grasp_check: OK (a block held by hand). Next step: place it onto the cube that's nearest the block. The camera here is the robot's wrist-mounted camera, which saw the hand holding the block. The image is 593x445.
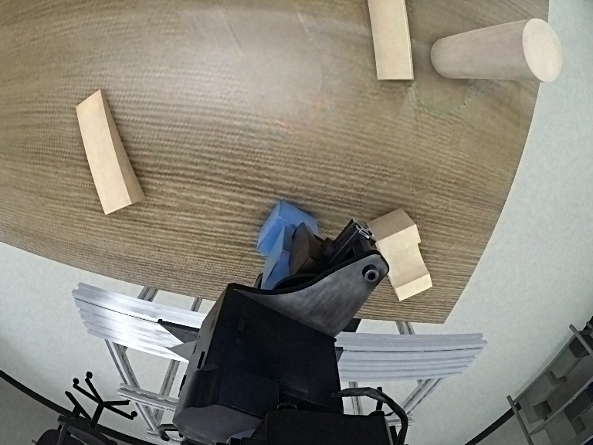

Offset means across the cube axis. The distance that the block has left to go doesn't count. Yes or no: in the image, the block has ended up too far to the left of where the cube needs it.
No

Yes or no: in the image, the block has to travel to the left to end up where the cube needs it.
Yes

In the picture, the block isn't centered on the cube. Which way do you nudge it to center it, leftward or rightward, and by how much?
Leftward, 5.3 mm

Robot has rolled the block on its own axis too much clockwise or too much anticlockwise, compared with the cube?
anticlockwise

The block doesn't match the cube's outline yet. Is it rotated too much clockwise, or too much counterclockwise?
It's rotated too much counterclockwise.
